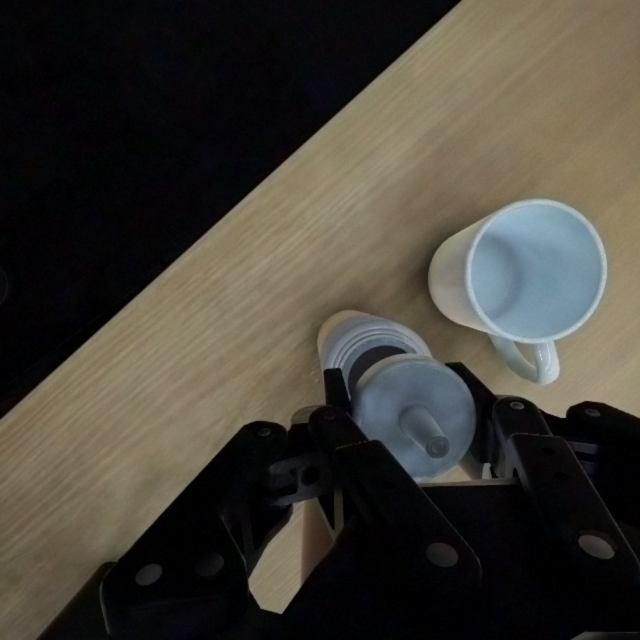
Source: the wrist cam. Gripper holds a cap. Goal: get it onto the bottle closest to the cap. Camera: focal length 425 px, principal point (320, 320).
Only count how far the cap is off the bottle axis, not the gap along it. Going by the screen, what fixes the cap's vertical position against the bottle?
Bring it higher
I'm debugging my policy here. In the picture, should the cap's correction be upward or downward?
Upward
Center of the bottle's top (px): (385, 383)
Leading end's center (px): (407, 411)
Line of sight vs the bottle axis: 16°
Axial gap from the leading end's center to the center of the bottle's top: 24.6 mm
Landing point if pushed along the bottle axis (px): (392, 394)
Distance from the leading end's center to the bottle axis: 5.5 mm
